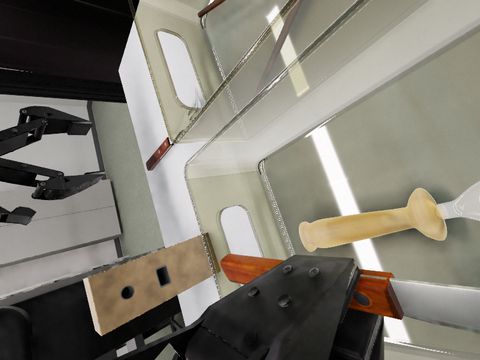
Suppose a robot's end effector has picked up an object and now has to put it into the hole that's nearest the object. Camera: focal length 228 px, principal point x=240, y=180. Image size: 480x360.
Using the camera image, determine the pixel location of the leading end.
x=228, y=267

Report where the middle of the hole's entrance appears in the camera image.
x=163, y=276

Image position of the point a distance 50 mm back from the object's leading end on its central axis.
x=285, y=277

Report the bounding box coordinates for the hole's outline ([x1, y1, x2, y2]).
[156, 265, 170, 286]

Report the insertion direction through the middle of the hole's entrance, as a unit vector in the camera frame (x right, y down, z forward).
[-0.60, 0.35, 0.72]

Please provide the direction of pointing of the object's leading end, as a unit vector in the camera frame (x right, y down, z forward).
[-0.59, 0.21, 0.78]

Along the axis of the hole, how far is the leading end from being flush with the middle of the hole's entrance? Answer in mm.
Hard to tell at this size: about 121 to 149 mm. A closer look would settle it.

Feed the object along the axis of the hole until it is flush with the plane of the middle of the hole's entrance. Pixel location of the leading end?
x=161, y=275

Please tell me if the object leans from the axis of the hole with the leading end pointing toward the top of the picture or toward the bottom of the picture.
Up

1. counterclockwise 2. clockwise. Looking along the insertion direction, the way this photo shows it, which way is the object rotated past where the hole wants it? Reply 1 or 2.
1

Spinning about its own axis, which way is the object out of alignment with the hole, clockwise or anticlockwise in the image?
It's out anticlockwise.

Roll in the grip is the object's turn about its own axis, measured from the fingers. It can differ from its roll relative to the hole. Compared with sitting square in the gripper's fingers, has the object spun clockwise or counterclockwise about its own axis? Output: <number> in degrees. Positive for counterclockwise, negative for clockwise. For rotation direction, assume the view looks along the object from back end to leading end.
-3.7

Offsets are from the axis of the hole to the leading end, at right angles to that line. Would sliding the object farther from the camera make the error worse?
No

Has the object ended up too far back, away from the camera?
No

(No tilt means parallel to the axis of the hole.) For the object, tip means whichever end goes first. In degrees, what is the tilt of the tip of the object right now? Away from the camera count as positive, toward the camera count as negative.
+1.6°

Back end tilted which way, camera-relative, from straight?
Toward the camera.
